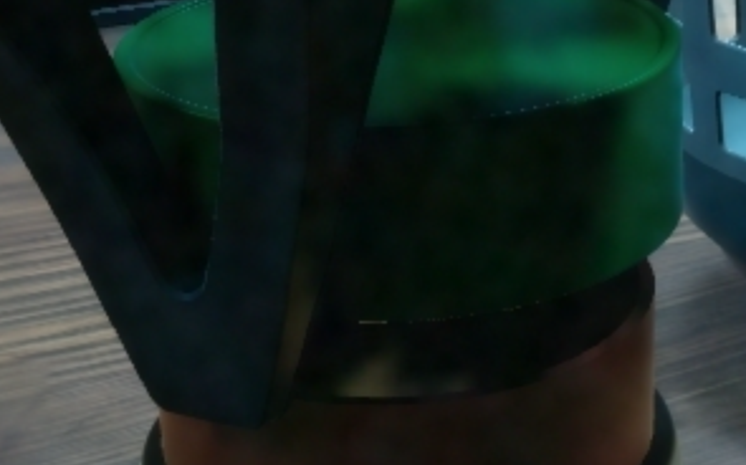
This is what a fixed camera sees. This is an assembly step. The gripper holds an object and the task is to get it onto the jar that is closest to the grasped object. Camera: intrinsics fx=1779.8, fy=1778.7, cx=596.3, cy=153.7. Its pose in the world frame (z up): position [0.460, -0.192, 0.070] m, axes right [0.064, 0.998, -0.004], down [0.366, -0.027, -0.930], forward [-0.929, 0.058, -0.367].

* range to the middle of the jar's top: 21.2 cm
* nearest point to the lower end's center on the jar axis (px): (403, 223)
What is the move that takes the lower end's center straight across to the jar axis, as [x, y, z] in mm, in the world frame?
[6.4, -0.4, 0.0]
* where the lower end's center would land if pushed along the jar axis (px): (411, 257)
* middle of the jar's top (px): (406, 280)
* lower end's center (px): (408, 201)
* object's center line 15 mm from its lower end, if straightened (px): (403, 83)
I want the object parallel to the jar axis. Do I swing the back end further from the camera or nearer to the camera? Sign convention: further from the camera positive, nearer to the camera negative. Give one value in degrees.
-1
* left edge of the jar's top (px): (148, 294)
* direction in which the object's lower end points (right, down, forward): [0.01, 0.93, 0.36]
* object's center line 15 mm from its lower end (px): (402, 83)
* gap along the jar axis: 0.74 cm
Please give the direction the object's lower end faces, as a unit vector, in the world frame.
[0.01, 0.00, -1.00]
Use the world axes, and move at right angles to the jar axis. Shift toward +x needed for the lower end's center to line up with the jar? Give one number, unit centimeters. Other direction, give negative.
+0.64
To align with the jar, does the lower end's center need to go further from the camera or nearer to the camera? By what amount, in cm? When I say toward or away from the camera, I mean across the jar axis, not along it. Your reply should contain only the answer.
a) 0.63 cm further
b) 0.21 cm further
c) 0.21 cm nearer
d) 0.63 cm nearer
d
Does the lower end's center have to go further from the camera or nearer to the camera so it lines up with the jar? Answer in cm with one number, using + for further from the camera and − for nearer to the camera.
-0.63
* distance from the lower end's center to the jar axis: 0.64 cm
